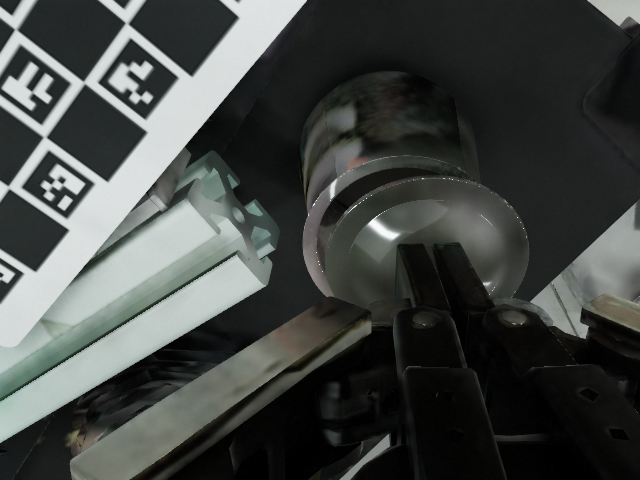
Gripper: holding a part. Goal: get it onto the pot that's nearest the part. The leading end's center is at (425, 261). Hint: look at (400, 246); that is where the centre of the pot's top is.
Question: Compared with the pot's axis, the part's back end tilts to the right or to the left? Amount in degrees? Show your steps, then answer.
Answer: Leading end at (425, 261)
10 mm back along its center line: (428, 284)
If it were straight, that would be at (429, 281)
The difference has a component of 0.8 px to the left
At about 3.85 px/mm, that's 0.8 / 3.85 = 0.2 mm
Its back end leans asin(0.2 / 10) = 1° that way, so its leading end points to the right
Answer: 1° left
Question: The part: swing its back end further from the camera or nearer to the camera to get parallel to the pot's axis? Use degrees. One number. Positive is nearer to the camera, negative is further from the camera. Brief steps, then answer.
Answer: Leading end at (425, 261)
10 mm back along its center line: (428, 284)
If it were straight, that would be at (429, 281)
The difference has a component of 2.9 px further from the camera
At about 3.16 px/mm, that's 2.9 / 3.16 = 0.9 mm
Its back end leans asin(0.9 / 10) = 5° that way, so its leading end points nearer to the camera
Answer: 5
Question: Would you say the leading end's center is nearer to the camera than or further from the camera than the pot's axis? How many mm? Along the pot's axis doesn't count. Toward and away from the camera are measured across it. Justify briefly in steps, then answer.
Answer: Leading end at (425, 261), pot at (400, 246)
Gap along the axis ≈ 3.6 mm
Pushed straight on, it lands at (423, 254)
Its miss has a component of 11.6 px further from the camera
Scale that way ≈ 3.06 px/mm
Offset = 11.6 / 3.06 = 3.8 mm
Answer: 3.8 mm further
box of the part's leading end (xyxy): [324, 174, 527, 334]
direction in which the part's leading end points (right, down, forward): [0.03, -0.58, 0.82]
